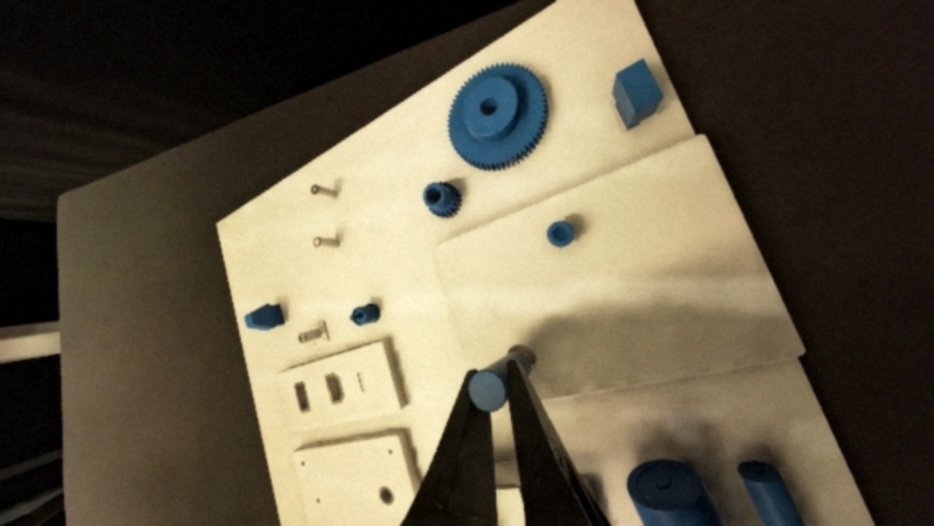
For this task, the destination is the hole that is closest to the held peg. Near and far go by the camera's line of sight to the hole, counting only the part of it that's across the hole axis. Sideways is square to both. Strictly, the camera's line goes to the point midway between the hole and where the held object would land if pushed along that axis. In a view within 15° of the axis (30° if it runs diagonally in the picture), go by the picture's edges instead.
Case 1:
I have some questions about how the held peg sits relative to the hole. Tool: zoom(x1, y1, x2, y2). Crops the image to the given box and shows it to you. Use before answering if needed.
zoom(420, 300, 570, 450)
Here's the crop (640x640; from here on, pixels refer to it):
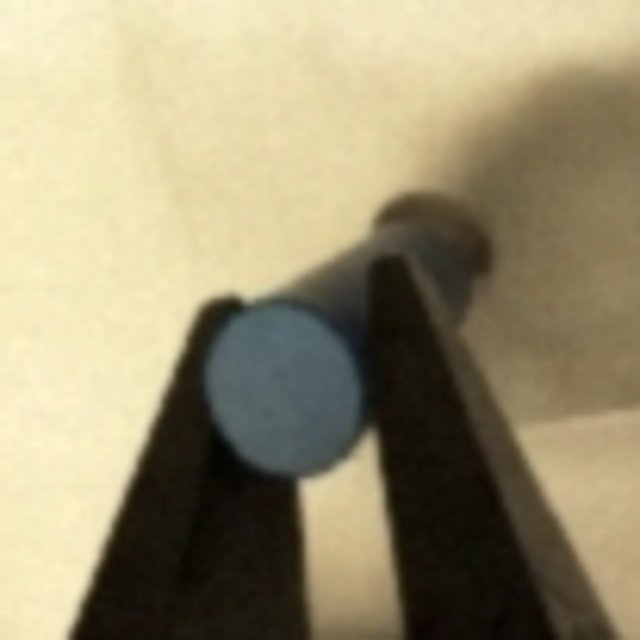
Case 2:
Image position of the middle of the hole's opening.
[429, 254]
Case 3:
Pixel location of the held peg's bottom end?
[411, 286]
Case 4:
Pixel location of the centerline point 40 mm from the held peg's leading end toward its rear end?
[313, 364]
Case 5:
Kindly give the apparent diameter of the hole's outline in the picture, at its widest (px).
133 px
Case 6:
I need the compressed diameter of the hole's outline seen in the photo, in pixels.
117 px
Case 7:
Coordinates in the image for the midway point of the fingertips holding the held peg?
[310, 297]
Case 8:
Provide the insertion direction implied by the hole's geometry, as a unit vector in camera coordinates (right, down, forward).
[0.36, 0.00, 0.93]
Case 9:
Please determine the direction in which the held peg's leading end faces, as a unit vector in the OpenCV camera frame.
[0.41, 0.14, 0.90]
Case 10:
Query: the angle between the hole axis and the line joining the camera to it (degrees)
21°
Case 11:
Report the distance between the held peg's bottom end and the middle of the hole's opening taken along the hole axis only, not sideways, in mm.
4.4 mm
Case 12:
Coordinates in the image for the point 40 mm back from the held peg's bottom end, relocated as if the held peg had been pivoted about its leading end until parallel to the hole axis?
[334, 423]
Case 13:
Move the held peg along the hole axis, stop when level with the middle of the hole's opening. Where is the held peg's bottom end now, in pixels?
[417, 274]
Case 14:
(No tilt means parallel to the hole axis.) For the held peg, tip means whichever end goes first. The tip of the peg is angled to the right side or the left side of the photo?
It is angled to the right side.
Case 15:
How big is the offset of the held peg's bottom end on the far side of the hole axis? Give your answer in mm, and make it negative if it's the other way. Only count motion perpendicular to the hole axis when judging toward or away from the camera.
3.3
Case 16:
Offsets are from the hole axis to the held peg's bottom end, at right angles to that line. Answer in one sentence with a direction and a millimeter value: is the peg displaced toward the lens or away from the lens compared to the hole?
It is displaced 3.3 mm away from the lens.
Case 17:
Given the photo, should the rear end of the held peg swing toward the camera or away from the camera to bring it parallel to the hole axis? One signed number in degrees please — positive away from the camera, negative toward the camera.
5
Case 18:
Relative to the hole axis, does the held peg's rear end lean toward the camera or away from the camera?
Toward
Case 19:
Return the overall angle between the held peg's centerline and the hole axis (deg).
8°
